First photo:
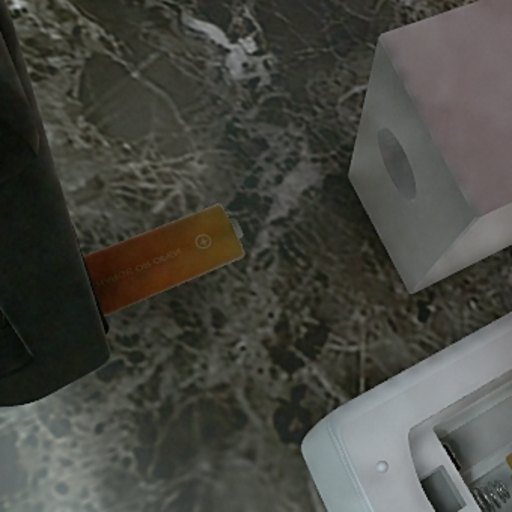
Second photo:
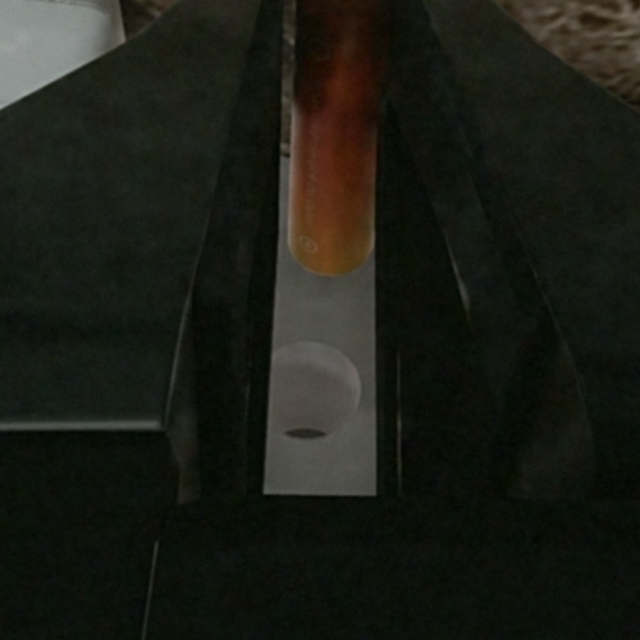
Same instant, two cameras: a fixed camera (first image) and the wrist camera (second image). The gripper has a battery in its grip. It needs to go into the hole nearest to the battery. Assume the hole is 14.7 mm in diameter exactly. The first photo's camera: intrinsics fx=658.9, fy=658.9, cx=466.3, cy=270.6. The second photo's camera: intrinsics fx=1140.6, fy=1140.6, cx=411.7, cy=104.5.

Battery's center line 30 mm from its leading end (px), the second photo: [344, 72]
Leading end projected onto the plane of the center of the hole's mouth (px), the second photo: [322, 374]
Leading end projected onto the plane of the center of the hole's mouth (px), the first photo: [391, 163]
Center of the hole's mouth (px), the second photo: [307, 388]
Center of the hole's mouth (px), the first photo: [396, 164]

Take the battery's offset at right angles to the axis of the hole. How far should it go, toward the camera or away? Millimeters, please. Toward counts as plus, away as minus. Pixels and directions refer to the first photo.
+3.0 mm

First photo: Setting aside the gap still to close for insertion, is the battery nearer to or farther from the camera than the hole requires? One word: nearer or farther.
farther
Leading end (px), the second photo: [330, 248]
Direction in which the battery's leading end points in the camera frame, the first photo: [0.85, -0.41, 0.32]

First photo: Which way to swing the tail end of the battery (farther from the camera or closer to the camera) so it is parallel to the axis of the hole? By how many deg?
0°
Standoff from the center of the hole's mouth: 30.0 mm
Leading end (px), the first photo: [239, 227]

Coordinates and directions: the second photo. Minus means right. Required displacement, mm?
2.0 mm

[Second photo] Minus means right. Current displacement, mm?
-2.0 mm
